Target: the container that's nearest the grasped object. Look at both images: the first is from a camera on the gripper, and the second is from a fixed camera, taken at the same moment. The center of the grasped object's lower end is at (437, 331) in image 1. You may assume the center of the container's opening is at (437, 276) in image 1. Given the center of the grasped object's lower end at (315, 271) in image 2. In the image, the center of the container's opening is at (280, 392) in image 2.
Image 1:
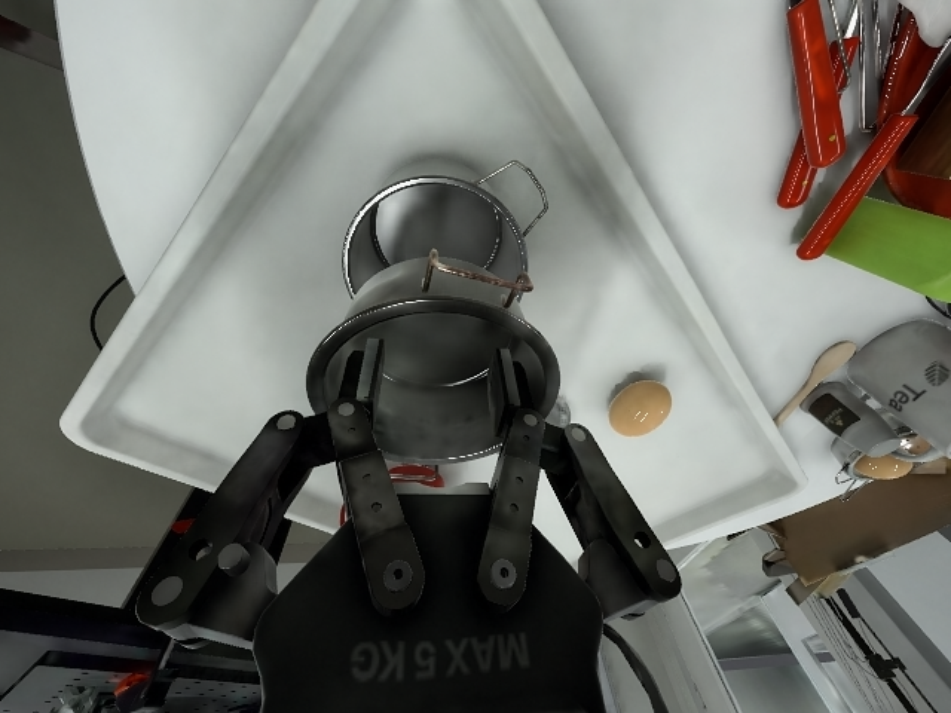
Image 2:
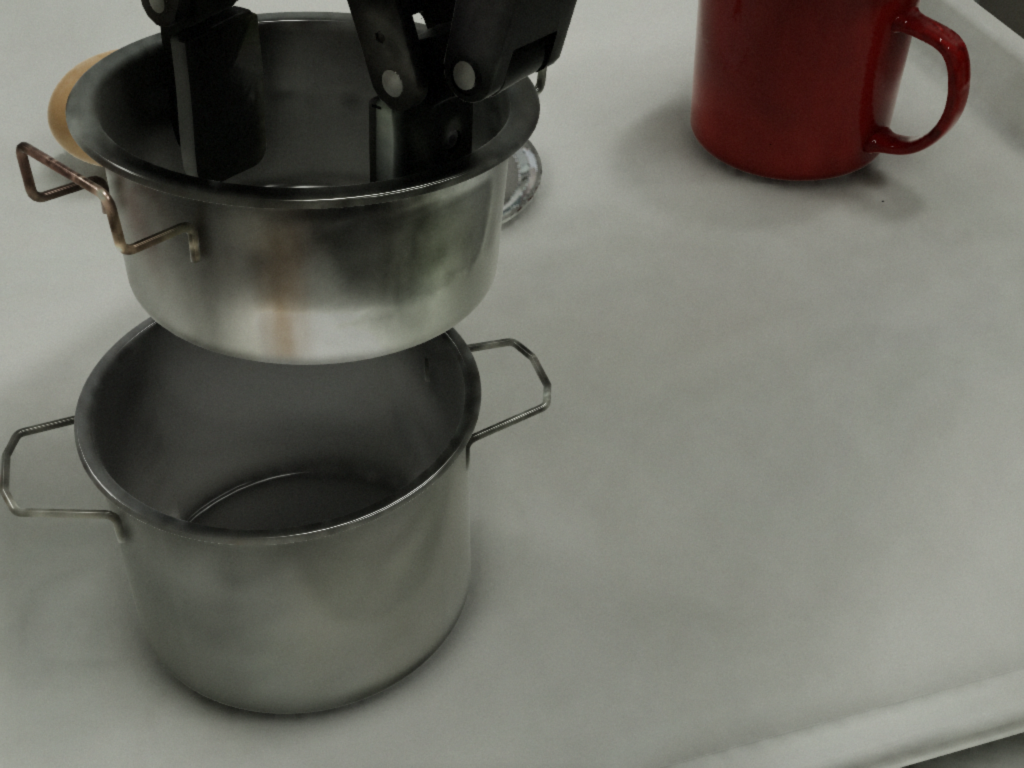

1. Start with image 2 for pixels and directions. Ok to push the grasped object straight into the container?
No. Tilt the grasped object's tail end 3° left and 5° closer to the camera, pivoting on its leading end. Move the grasped object 12.0 mm left and 13.6 mm closer to the camera. Then push it straight in.

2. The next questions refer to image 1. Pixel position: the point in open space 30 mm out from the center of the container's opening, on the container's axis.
(438, 305)

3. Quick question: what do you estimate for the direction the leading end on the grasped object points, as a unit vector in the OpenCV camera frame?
[-0.08, -0.69, 0.72]

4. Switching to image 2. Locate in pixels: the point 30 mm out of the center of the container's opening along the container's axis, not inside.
(265, 291)

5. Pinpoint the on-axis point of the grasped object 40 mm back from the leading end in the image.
(308, 114)

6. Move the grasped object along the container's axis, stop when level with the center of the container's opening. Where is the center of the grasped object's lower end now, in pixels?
(325, 351)

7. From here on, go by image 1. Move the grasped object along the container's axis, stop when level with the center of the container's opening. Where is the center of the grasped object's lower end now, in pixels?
(437, 307)
